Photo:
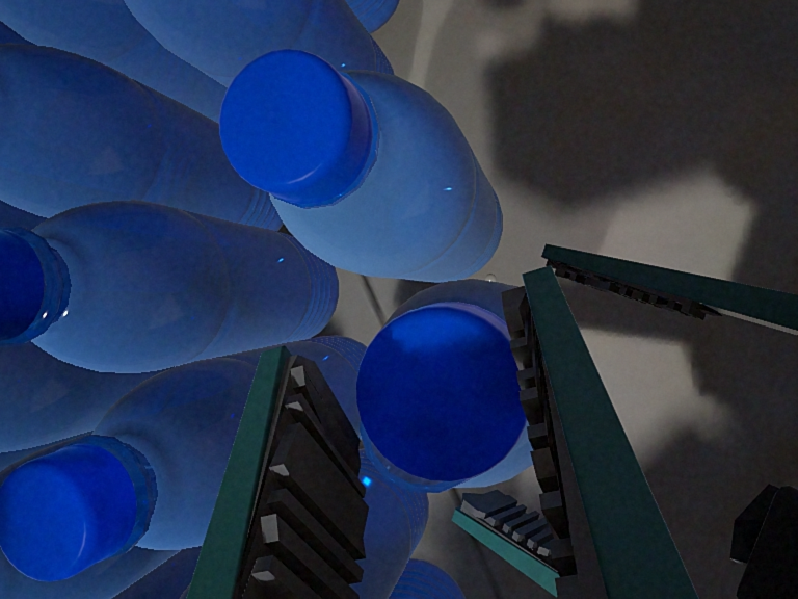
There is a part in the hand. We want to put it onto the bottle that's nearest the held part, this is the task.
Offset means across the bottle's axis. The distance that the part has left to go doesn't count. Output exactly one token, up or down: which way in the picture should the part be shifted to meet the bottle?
down
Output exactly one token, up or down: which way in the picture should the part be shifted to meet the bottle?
down
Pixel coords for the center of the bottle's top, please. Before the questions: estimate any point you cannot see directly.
(421, 428)
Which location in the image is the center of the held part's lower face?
(451, 382)
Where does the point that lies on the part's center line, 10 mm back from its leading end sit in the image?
(441, 392)
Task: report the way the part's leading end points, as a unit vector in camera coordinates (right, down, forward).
[0.25, -0.01, 0.97]
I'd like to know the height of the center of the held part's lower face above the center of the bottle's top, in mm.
2
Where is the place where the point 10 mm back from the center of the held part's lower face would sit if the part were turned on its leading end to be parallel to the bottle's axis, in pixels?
(441, 391)
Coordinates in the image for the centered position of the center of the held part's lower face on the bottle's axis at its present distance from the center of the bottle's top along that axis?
(419, 430)
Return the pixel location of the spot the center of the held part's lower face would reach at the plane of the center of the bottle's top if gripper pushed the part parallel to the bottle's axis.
(453, 381)
